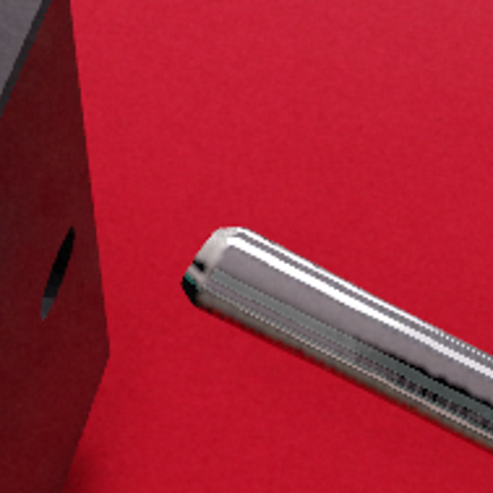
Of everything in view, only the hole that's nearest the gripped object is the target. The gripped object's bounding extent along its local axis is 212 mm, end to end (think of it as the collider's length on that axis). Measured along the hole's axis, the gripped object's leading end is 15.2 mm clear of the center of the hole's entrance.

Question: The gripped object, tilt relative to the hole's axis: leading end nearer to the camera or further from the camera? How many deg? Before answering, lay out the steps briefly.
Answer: If it were straight, the gripped object would be seen about 80° from end-on
It's seen about 75° from end-on
Its rear end leans 80 - 75 = 5° nearer to the camera, so its leading end points further from the camera
So: 5° further

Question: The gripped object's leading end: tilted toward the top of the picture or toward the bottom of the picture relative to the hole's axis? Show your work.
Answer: Leading end at (200, 256)
20 mm back along its center line: (374, 347)
If it were straight, that would be at (394, 295)
The difference has a component of 54.6 px toward the bottom of the picture
At about 10.11 px/mm, that's 54.6 / 10.11 = 5.4 mm
Its rear end leans asin(5.4 / 20) = 16° that way, so its leading end points toward the top of the picture
So: up

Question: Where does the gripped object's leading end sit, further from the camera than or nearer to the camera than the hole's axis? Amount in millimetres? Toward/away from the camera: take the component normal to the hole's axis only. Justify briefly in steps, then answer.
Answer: Leading end at (200, 256), hole at (58, 272)
Gap along the axis ≈ 15.2 mm
Pushed straight in, it lands at (57, 227)
Its miss has a component of 9.9 px nearer to the camera
Scale that way ≈ 2.37 px/mm
Offset = 9.9 / 2.37 = 4.2 mm
So: 4.2 mm nearer
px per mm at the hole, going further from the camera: 2.3
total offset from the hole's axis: 6.2 mm
